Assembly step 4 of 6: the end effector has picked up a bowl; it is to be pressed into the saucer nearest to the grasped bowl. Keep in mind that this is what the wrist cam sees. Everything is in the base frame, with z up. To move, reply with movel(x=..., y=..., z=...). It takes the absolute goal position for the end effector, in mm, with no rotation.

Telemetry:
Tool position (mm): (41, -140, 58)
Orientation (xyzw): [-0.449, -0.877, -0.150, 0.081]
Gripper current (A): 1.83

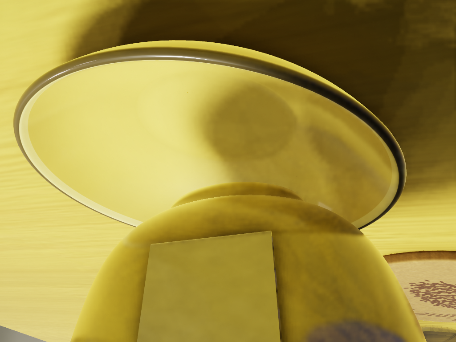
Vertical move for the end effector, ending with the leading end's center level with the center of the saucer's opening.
movel(x=41, y=-140, z=50)
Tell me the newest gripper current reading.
1.83 A
